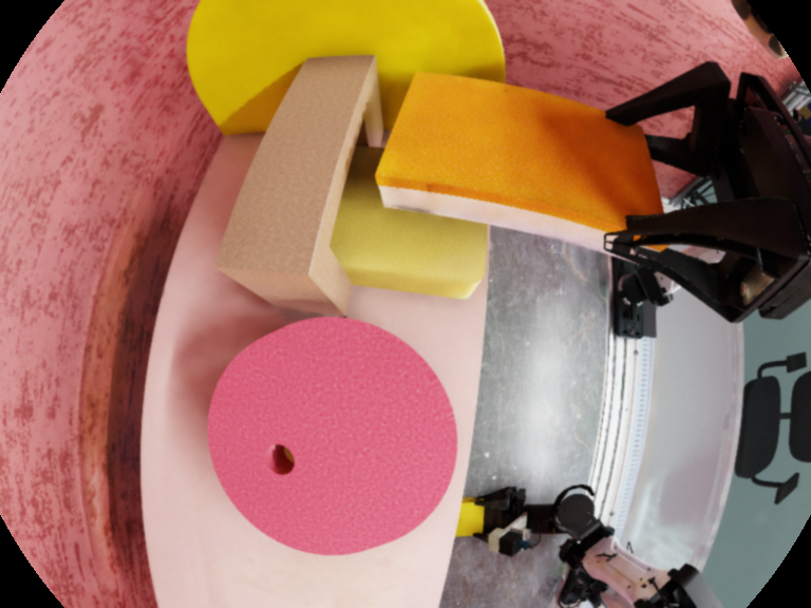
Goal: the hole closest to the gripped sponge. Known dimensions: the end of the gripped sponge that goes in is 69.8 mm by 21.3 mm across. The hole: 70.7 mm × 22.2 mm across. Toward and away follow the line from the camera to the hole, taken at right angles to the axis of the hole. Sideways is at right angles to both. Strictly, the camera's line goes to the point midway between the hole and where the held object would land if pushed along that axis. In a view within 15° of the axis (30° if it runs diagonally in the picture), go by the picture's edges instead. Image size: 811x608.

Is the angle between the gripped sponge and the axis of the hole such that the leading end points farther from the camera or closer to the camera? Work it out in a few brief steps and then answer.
If it were straight, the gripped sponge would be seen about 84° from end-on
It's seen about 77° from end-on
Its rear end leans 84 - 77 = 7° closer to the camera, so its leading end points farther from the camera
Answer: Farther

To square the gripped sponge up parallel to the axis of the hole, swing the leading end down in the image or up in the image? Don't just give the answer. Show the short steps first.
Leading end at (400, 131)
50 mm back along its center line: (515, 149)
If it were straight, that would be at (514, 145)
The difference has a component of 4.7 px down in the image
At about 2.21 px/mm, that's 4.7 / 2.21 = 2.1 mm
Its rear end leans asin(2.1 / 50) = 2° that way, so its leading end points up in the image
Answer: Down
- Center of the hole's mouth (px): (352, 186)
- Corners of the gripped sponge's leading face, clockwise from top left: (415, 70), (417, 103), (382, 207), (374, 175)
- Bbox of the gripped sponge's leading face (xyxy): [374, 70, 417, 207]
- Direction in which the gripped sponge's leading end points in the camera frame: [-0.97, -0.20, 0.12]
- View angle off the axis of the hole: 76°
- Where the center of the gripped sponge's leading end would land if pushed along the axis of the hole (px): (356, 129)
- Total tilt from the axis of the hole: 7°
